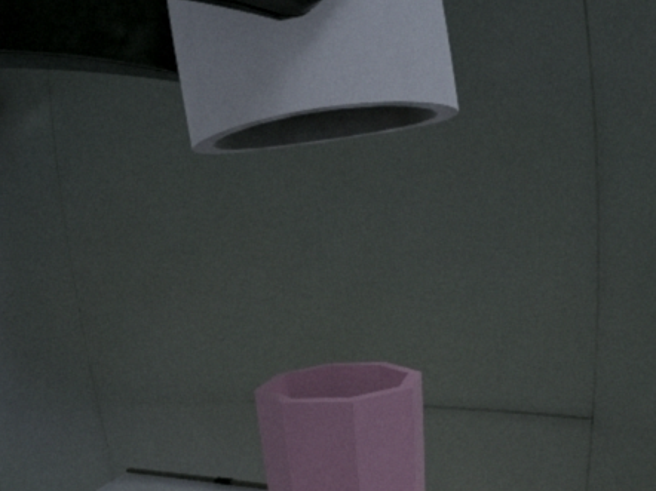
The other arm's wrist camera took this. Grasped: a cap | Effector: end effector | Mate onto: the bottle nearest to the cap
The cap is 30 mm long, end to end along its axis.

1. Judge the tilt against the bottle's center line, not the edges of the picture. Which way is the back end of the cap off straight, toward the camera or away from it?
Toward the camera, by 2°.
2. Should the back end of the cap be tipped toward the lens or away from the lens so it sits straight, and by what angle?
Away from the lens, 2°
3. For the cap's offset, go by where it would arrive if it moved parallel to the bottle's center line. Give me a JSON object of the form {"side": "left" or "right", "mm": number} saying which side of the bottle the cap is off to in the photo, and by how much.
{"side": "right", "mm": 0.9}
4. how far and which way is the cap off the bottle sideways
0.9 mm right
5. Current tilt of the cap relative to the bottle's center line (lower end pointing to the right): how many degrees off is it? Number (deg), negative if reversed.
4
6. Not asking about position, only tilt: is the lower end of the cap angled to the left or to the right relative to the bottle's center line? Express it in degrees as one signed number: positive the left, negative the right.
-4
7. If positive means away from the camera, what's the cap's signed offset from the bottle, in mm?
-8.5 mm
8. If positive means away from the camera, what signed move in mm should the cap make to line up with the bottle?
+8.5 mm
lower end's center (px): (325, 127)
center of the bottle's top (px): (337, 379)
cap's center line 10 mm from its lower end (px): (309, 29)
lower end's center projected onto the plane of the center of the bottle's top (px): (348, 399)
